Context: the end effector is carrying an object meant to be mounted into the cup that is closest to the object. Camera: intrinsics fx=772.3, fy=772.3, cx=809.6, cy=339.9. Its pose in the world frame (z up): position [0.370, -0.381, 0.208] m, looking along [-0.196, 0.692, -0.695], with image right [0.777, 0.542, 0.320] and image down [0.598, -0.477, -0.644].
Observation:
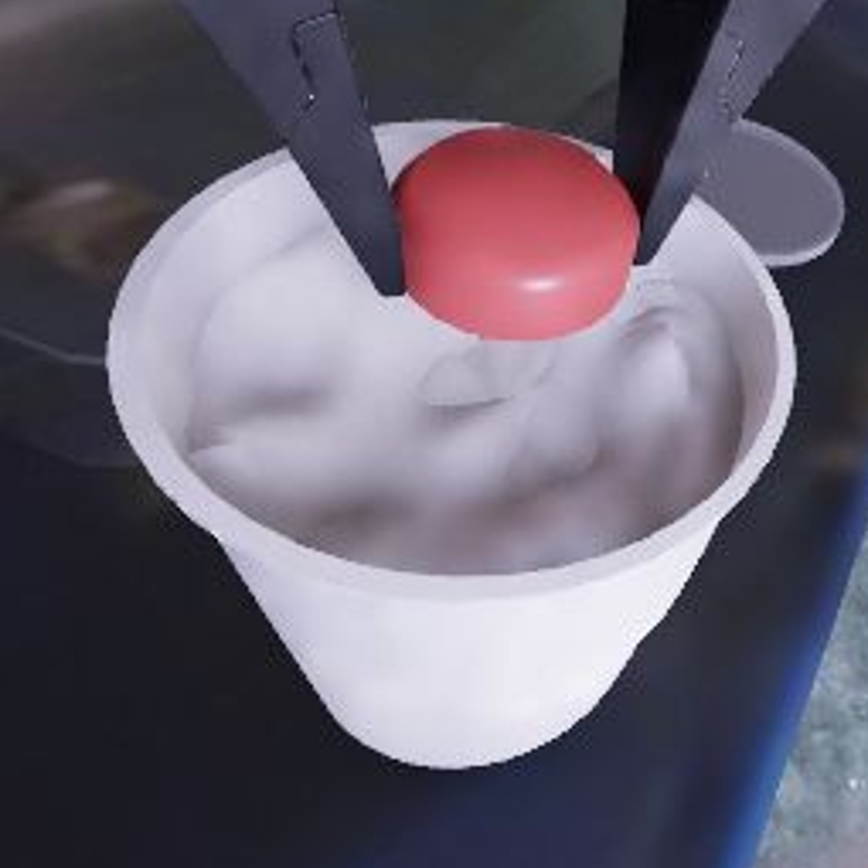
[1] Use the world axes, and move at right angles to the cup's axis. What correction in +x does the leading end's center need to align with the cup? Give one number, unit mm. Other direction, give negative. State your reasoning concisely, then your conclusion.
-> Move right ≈ -1.3 mm, along [0.69, 0.72, 0.00]
Move away from the camera ≈ -9.8 mm, along [-0.72, 0.69, 0.00]
x: -1.3 × 0.69 + -9.8 × -0.72 = 6.2 mm
So: 6.2

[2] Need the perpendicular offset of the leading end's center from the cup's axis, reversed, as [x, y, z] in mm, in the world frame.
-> [6.1, -7.7, 0.0]

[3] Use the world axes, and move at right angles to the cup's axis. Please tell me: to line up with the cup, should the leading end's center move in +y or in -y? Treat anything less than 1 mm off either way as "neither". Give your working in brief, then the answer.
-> Move right ≈ -1.3 mm, along [0.69, 0.72, 0.00]
Move away from the camera ≈ -9.8 mm, along [-0.72, 0.69, 0.00]
y: -1.3 × 0.72 + -9.8 × 0.69 = -7.7 mm
So: -y

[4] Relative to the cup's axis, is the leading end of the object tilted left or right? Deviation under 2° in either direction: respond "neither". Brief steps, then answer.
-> Leading end at (517, 256)
10 mm back along its center line: (520, 217)
If it were straight, that would be at (520, 216)
The difference has a component of 0.2 px left
At about 5.94 px/mm, that's 0.2 / 5.94 = 0.0 mm
Its tail end leans asin(0.0 / 10) = 0° that way
So: neither

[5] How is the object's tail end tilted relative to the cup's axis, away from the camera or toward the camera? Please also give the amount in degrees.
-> Toward, 1°

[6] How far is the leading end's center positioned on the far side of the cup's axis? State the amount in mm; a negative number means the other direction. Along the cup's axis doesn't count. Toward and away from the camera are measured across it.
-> 9.8

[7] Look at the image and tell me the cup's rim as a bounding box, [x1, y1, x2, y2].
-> [140, 131, 778, 576]

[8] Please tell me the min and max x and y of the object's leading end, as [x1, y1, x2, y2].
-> [391, 182, 629, 342]

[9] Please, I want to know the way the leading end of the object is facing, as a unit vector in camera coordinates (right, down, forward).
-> [-0.32, 0.63, 0.71]

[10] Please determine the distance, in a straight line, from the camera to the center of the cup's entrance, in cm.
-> 15.3 cm

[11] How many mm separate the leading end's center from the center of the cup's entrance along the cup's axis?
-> 3.6 mm

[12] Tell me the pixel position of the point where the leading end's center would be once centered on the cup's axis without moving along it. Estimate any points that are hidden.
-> (507, 292)

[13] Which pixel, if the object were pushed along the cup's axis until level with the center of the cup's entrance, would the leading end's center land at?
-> (516, 269)

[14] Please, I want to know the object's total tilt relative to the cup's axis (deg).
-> 1°
